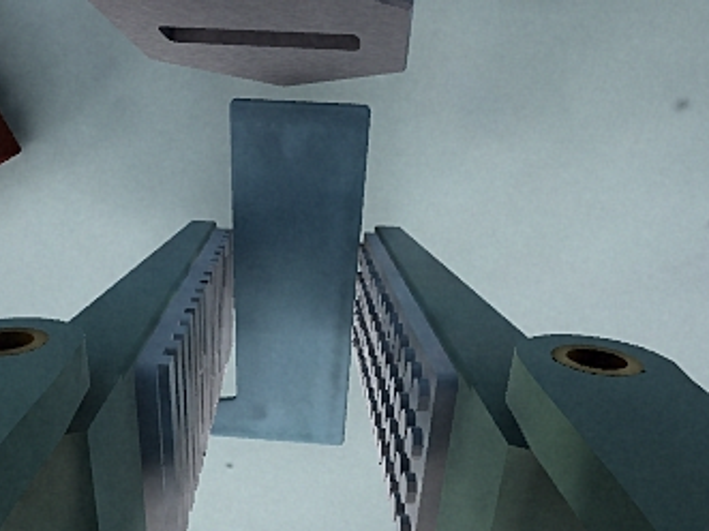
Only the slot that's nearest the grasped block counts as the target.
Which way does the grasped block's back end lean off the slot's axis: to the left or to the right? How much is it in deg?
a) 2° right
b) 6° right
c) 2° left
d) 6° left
a
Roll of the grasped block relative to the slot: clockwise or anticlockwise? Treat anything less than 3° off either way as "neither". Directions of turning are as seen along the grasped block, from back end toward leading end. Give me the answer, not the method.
clockwise
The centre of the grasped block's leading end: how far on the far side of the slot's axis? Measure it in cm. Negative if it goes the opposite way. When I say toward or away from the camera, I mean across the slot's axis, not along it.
1.5
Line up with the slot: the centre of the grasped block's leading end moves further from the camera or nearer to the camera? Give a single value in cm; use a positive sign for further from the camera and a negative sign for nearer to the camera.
-1.5
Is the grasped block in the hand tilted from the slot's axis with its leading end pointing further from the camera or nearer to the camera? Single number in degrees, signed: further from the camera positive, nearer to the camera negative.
-18
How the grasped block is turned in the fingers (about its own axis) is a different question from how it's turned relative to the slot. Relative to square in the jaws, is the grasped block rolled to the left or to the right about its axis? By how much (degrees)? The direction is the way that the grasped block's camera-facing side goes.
3° left
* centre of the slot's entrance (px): x=259, y=38
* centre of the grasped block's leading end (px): x=300, y=99
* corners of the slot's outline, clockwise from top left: x=155, y=25, x=359, y=34, x=361, y=51, x=169, y=42
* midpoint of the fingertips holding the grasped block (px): x=293, y=291
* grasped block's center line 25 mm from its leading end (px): x=289, y=252
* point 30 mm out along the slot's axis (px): x=242, y=262
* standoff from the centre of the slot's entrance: 0.4 cm
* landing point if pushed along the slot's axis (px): x=302, y=75
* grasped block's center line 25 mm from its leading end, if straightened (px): x=286, y=258
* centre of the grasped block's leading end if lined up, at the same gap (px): x=257, y=67
